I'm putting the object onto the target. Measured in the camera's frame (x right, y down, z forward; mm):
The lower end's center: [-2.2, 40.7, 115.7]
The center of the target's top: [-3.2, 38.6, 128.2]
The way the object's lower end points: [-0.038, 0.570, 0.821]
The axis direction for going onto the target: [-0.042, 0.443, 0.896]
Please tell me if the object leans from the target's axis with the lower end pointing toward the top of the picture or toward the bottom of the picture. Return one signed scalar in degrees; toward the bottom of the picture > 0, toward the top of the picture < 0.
8

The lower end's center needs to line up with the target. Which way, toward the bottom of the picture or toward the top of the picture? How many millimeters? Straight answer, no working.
7.4 mm up

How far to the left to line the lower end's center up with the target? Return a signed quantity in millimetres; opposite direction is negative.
0.6
